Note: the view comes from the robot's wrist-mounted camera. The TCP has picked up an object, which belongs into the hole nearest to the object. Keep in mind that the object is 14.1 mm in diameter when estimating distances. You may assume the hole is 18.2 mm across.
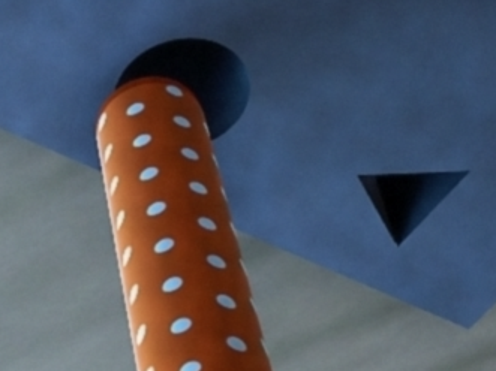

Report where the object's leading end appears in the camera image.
(148, 121)

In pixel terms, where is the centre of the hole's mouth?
(181, 95)

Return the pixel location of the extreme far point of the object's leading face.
(157, 165)

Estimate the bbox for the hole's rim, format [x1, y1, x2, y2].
[113, 38, 250, 149]

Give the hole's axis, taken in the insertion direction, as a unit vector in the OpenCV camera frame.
[-0.02, -0.73, 0.68]

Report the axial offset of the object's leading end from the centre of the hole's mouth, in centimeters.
0.64

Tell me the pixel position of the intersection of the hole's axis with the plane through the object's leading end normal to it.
(187, 124)

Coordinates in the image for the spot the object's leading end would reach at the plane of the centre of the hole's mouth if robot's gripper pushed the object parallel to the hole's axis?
(143, 92)

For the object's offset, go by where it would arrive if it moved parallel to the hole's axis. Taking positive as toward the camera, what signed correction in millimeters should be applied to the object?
-1.9 mm

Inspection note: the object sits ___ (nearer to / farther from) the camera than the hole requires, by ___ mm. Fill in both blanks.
Nearer to, 1.9 mm

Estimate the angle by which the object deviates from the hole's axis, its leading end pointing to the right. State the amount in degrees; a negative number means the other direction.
-1

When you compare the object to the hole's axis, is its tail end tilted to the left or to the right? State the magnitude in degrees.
1° right

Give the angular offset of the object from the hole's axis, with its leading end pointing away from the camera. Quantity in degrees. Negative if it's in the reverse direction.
+6

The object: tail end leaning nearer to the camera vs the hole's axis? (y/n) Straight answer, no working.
yes
